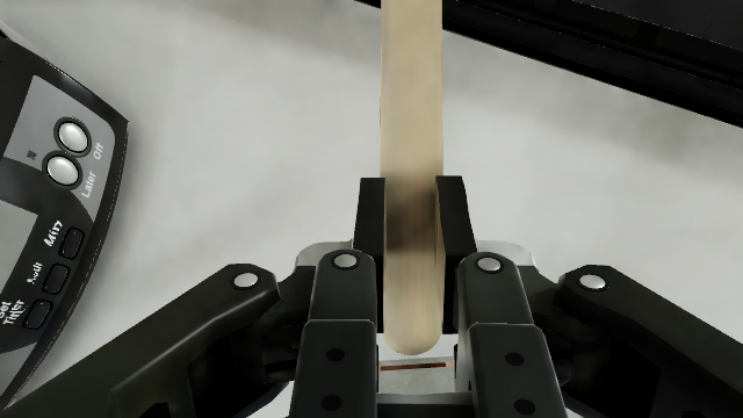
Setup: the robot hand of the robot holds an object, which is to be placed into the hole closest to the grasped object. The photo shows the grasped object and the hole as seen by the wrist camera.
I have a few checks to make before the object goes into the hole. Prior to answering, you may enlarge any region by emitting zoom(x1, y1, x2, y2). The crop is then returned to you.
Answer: zoom(310, 110, 580, 380)
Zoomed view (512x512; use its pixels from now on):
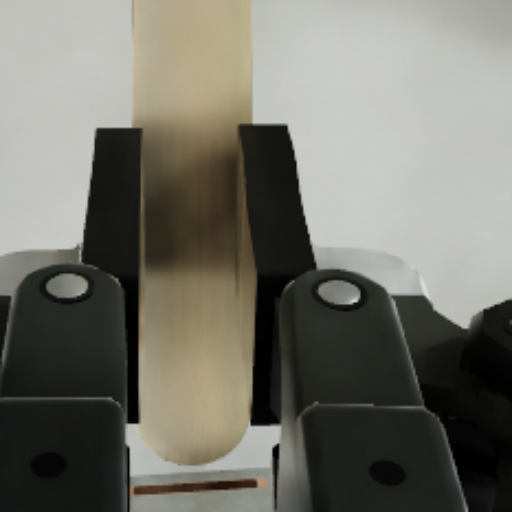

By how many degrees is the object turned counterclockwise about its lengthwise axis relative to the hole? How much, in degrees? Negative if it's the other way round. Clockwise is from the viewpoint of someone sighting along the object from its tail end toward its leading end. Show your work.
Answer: Across its leading end, its midline runs from (159, 464) to (223, 463)
Matched to the hole, that would run from (159, 463) to (223, 463)
So it's rolled about 1° counterclockwise
Answer: +1

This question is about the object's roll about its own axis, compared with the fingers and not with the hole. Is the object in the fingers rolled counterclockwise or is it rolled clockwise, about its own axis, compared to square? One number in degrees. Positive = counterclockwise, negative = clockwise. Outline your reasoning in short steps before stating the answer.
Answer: Across its leading end, its midline runs from (159, 464) to (223, 463)
Square in the fingers, that would run from (159, 463) to (223, 464)
So it's rolled about 2° counterclockwise
Answer: +2

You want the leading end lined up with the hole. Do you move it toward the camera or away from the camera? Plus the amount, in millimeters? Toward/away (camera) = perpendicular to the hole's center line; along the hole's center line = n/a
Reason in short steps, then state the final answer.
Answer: Leading end at (191, 463), hole at (195, 487)
Gap along the axis ≈ 1.1 mm
Pushed straight in, it lands at (192, 470)
Its miss has a component of 17.0 px away from the camera
Scale that way ≈ 3.26 px/mm
Offset = 17.0 / 3.26 = 5.2 mm
Answer: toward, 5.2 mm

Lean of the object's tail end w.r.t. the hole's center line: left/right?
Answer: right

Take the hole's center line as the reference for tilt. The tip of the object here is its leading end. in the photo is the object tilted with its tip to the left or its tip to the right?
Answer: left

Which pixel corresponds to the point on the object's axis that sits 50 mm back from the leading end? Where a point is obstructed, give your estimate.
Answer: (192, 143)

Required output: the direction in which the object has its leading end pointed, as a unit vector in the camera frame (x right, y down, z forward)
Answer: [0.01, 0.97, 0.26]
